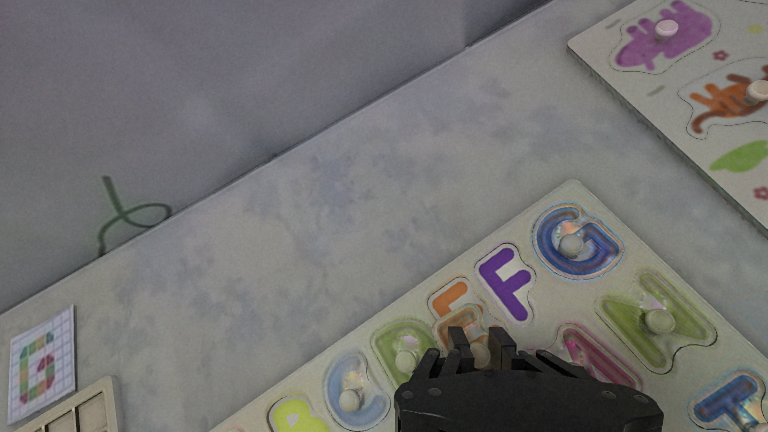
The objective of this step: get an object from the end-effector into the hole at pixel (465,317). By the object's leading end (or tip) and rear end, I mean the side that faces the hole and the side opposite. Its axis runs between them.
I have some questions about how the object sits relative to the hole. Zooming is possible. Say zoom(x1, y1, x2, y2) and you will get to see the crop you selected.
zoom(360, 202, 590, 432)
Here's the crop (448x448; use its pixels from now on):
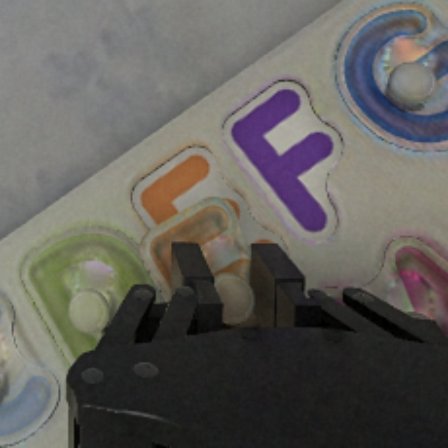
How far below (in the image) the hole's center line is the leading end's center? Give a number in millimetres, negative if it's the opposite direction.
18.1
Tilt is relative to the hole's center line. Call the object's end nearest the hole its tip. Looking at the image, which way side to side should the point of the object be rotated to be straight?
Right
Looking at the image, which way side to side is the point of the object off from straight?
Left
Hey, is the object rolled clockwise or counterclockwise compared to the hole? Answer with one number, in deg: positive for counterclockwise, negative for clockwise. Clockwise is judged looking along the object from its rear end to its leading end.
-4
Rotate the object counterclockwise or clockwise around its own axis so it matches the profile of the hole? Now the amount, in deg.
4° counterclockwise
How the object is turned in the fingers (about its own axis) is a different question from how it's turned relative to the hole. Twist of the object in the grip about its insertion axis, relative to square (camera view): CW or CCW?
CCW
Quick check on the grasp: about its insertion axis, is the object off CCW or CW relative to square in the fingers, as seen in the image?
CCW
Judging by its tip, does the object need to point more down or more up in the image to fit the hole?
up
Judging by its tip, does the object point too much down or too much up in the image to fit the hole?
down
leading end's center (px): (221, 287)
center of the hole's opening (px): (206, 224)
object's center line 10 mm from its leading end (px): (229, 285)
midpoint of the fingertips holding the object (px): (223, 275)
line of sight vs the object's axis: 13°
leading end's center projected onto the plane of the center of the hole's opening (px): (223, 287)
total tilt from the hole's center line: 16°
